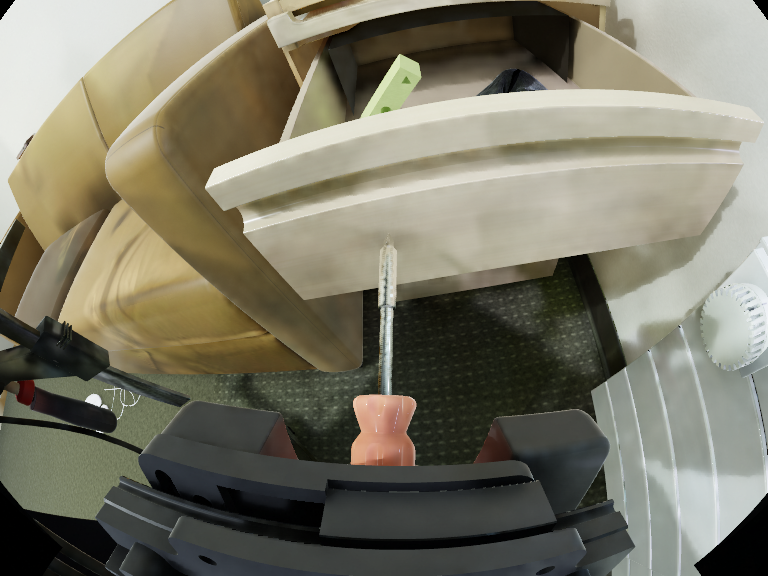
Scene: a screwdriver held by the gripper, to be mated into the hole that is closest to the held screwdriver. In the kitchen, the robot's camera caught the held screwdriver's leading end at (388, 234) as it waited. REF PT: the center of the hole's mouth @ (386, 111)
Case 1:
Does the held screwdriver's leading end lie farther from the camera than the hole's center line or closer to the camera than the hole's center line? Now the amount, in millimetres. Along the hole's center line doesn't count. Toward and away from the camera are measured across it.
closer, 0.4 mm
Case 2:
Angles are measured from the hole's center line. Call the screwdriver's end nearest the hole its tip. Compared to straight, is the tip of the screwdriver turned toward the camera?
Yes
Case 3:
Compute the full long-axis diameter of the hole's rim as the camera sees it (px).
11 px
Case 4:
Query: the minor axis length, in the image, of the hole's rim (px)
9 px
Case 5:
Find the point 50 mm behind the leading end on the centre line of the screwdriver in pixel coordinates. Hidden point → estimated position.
(386, 315)
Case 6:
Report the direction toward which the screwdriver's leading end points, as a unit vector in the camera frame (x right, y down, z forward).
[0.03, -0.91, 0.41]
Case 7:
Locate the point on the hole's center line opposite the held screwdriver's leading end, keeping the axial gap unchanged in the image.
(380, 234)
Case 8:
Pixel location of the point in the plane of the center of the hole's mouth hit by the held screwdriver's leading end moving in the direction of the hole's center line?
(391, 111)
